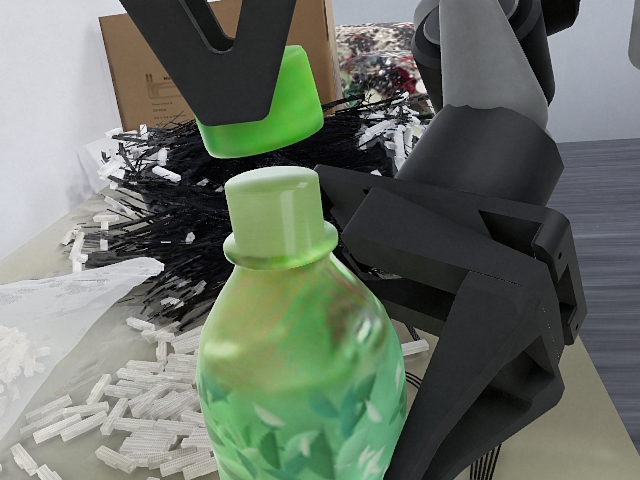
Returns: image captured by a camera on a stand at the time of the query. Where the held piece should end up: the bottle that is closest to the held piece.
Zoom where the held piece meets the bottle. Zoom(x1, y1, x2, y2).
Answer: zoom(140, 60, 350, 270)
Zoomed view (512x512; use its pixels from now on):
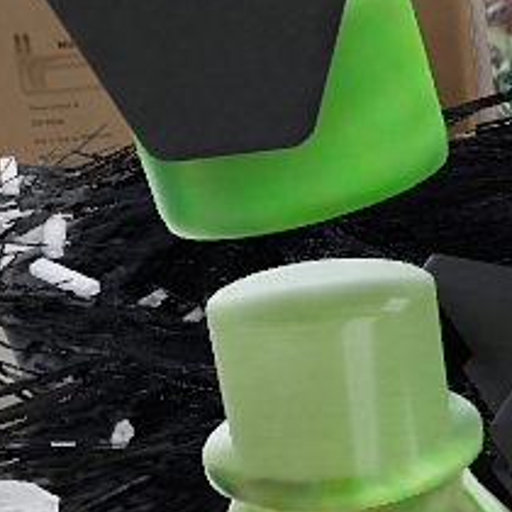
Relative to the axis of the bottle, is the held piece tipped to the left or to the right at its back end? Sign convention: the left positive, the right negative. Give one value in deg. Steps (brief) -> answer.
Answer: Lower end at [307, 186]
10 mm back along its center line: [280, 89]
If it were straight, that would be at [293, 87]
The difference has a component of 13.5 px to the left
At about 10.12 px/mm, that's 13.5 / 10.12 = 1.3 mm
Its back end leans asin(1.3 / 10) = 7° that way, so its lower end points to the right
Answer: 7
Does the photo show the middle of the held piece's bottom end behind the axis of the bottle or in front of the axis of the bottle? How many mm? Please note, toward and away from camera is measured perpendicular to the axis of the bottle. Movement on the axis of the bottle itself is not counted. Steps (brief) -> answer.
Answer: Lower end at [307, 186], bottle at [320, 292]
Gap along the axis ≈ 11.2 mm
Pushed straight on, it lands at [322, 290]
Its miss has a component of 1.8 px away from the viewer
Scale that way ≈ 2.88 px/mm
Offset = 1.8 / 2.88 = 0.6 mm
Answer: 0.6 mm behind
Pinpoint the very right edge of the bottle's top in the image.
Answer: [434, 277]
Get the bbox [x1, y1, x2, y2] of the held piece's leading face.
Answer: [164, 139, 450, 240]
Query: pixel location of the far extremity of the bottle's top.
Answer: [315, 260]
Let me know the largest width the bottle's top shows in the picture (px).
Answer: 230
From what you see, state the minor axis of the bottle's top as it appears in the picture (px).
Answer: 70
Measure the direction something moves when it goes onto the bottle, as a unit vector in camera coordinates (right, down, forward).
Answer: [0.10, 0.91, 0.41]
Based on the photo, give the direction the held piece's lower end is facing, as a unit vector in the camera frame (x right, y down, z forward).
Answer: [0.23, 0.88, 0.42]
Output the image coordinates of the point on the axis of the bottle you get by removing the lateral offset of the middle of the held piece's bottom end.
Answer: [305, 188]
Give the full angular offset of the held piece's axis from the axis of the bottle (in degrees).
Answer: 8
